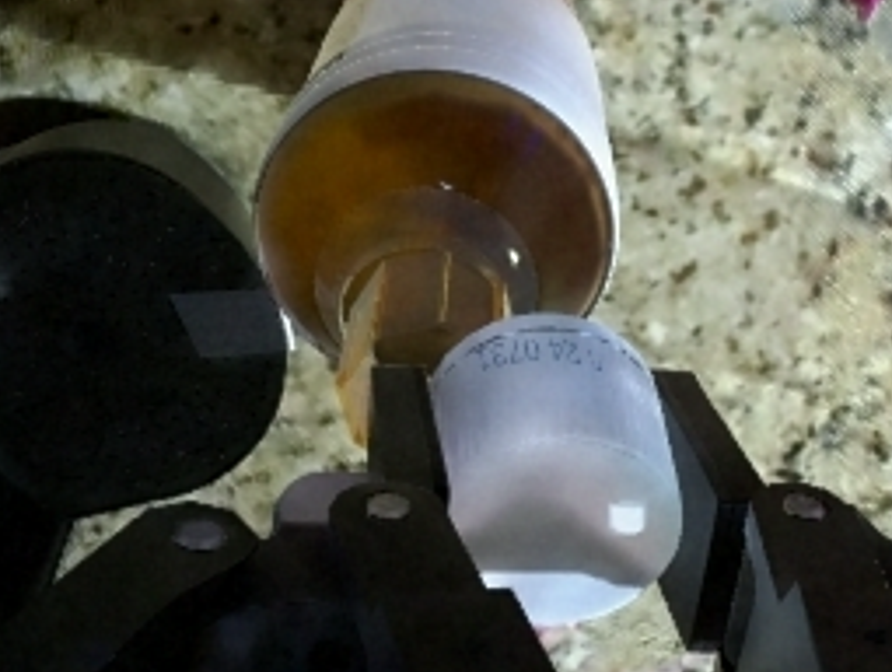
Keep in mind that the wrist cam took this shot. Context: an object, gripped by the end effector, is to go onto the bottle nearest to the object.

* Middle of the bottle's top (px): (427, 399)
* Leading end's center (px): (540, 412)
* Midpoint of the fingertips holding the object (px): (523, 431)
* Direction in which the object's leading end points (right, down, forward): [0.06, -0.58, 0.81]
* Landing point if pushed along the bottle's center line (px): (539, 373)
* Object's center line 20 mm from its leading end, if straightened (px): (543, 502)
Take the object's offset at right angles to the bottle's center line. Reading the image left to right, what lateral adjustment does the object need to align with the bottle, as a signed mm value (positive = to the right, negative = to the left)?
-15 mm
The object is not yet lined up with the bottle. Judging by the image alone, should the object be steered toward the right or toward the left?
Toward the left
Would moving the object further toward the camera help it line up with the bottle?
No
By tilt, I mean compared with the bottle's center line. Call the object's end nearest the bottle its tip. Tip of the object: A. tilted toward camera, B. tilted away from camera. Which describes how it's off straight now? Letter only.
A
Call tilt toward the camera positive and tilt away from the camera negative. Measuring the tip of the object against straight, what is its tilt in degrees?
+6°
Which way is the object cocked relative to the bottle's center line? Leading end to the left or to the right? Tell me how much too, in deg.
Left, 3 degrees
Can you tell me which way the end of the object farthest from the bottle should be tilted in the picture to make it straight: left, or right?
Left
